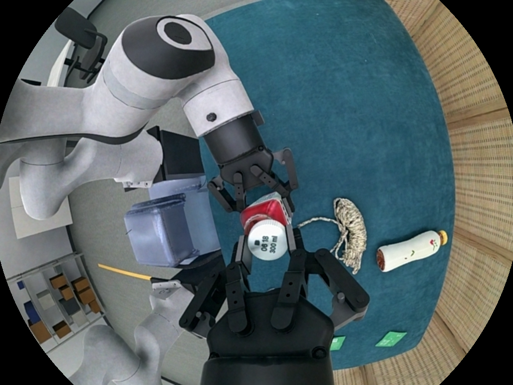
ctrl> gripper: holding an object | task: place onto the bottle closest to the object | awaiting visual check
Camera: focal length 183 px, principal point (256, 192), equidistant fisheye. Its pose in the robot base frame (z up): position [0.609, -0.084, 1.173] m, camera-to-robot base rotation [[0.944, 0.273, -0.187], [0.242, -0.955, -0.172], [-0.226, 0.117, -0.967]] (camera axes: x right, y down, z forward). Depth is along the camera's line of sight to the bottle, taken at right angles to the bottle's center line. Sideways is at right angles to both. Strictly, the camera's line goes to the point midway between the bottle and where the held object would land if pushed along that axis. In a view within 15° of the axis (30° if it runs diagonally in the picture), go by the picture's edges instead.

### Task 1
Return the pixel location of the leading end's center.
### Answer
(269, 236)
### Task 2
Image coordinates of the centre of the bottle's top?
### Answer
(260, 230)
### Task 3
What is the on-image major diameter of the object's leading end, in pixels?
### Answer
37 px
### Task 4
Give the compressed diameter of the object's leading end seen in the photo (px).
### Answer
33 px
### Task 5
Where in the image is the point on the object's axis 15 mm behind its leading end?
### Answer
(267, 242)
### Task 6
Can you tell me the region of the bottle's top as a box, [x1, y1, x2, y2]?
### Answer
[244, 213, 278, 246]
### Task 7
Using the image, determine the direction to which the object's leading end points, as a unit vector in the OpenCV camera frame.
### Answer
[0.14, -0.21, 0.97]
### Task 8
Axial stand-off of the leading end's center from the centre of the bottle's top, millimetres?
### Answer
Hard to tell from this far: about 24 to 47 mm. A closer look would help.
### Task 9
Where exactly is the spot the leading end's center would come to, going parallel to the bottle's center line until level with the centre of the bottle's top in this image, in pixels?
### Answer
(272, 228)
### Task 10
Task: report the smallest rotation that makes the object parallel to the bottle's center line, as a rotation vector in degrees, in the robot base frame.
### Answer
[-4, -6, 0]
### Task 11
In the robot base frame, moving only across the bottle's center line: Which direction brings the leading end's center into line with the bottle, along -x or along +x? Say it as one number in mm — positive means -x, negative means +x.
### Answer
13.4
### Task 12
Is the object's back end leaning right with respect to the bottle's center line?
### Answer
yes
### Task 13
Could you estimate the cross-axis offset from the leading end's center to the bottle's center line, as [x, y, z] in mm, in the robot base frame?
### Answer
[-13.4, -7.9, 0.0]
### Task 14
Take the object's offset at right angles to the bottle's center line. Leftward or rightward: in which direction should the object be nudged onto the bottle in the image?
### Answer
Leftward
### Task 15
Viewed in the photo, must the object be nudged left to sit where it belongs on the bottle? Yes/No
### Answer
Yes
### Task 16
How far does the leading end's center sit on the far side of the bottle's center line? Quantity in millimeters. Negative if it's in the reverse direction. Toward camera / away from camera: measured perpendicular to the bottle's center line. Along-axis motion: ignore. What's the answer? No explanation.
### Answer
-10.6
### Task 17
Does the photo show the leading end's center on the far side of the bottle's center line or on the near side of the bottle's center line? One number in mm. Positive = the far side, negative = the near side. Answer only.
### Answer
-10.6
